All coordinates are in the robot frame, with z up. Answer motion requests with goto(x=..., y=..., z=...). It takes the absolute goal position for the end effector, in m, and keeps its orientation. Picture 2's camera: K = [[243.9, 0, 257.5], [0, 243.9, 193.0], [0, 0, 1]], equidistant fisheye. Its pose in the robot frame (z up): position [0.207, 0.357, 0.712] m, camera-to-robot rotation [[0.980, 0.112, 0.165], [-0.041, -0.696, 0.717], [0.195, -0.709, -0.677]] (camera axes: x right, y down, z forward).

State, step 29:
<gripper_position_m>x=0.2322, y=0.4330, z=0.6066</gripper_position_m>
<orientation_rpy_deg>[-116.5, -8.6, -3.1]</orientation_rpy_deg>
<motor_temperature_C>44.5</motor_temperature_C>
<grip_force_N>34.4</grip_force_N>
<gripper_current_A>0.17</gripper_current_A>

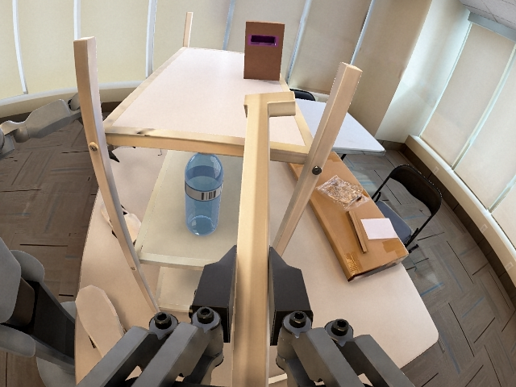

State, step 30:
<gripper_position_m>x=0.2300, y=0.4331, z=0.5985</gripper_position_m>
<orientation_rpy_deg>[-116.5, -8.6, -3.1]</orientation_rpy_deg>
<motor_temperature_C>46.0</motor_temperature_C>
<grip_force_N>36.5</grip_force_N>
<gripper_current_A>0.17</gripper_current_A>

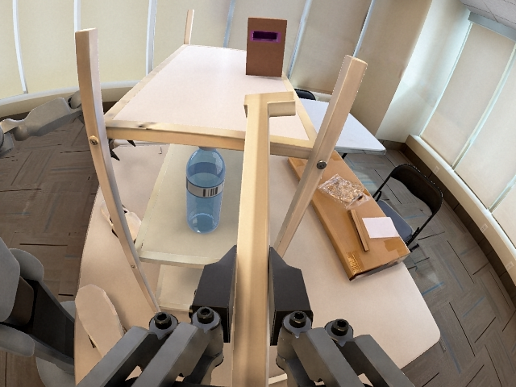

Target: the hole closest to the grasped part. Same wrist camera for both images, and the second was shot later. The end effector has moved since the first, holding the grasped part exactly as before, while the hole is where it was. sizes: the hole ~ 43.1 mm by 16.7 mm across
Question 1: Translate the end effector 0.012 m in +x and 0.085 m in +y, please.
goto(x=0.2420, y=0.5181, z=0.5985)

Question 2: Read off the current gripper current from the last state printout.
0.17 A
